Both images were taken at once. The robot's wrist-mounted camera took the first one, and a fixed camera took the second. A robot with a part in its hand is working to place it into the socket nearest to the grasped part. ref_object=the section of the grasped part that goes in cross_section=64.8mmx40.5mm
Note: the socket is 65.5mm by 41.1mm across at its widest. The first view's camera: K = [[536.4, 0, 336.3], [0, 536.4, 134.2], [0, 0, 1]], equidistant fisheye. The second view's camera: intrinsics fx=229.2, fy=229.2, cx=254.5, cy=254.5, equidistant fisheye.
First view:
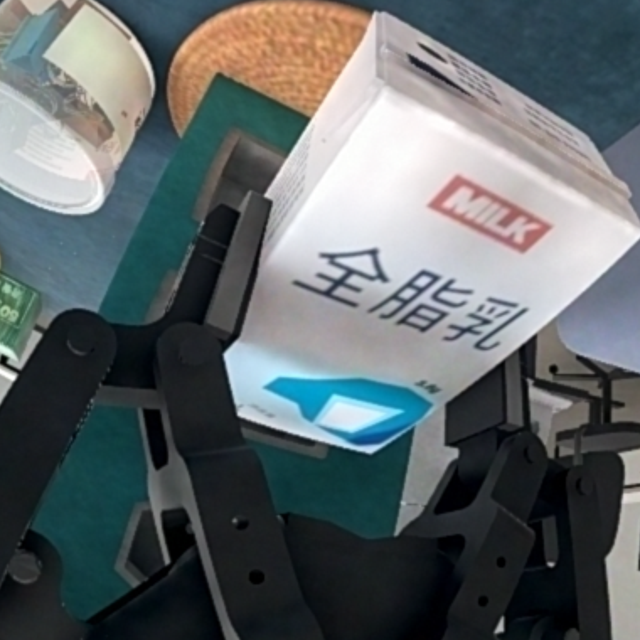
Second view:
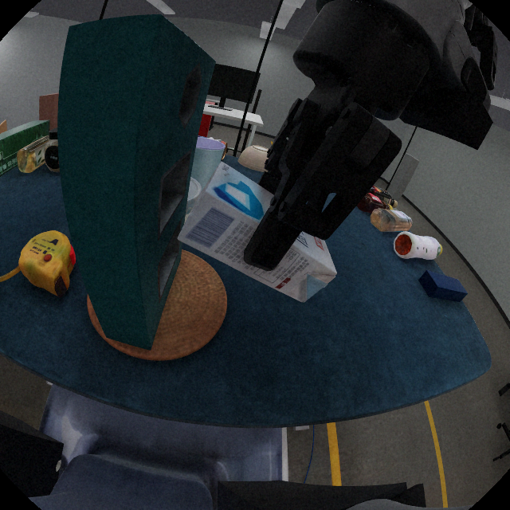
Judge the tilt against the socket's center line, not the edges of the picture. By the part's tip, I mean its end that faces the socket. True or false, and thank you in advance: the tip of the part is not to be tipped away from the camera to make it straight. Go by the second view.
False
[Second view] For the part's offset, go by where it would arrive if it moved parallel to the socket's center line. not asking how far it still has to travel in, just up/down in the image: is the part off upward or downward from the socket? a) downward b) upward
a
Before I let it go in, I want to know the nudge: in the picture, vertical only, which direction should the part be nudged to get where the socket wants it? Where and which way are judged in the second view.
Up
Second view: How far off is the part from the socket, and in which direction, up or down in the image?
1.0 mm down
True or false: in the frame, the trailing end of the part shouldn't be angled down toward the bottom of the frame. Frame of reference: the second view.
True
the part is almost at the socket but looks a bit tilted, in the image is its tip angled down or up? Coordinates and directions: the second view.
its tip is angled up.
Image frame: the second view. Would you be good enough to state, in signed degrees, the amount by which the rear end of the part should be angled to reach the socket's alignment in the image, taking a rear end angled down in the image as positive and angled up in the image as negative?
-18°
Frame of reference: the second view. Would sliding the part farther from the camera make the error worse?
No
